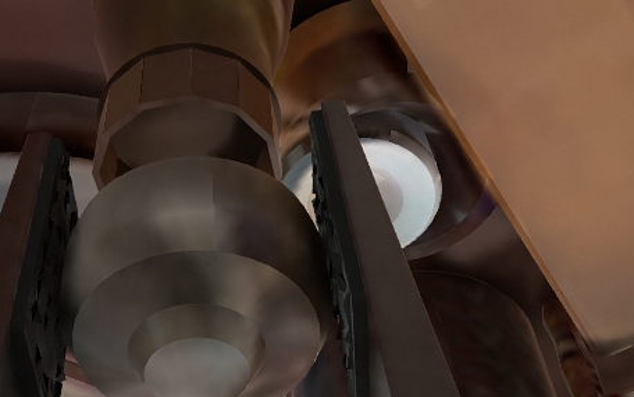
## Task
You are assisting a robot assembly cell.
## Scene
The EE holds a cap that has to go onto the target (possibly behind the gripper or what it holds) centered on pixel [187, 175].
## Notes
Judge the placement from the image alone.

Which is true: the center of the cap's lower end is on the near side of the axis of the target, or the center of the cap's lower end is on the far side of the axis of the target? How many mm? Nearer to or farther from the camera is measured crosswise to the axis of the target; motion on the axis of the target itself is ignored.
6 mm to the near side

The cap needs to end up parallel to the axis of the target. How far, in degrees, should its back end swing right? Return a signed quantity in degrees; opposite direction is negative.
-1

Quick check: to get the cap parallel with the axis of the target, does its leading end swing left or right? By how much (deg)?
1° right

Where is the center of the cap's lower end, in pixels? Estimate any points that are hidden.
[194, 253]

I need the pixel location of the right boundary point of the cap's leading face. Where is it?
[318, 254]

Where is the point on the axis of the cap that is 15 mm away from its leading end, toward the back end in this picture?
[196, 319]

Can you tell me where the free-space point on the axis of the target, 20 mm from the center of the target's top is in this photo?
[185, 242]

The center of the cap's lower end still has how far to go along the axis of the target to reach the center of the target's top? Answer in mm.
30 mm

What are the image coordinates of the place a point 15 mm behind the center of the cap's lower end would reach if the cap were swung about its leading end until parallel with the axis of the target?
[193, 317]

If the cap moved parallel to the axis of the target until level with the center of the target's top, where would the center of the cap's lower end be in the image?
[196, 149]

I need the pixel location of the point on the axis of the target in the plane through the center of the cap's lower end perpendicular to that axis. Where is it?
[184, 281]

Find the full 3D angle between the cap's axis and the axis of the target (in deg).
2
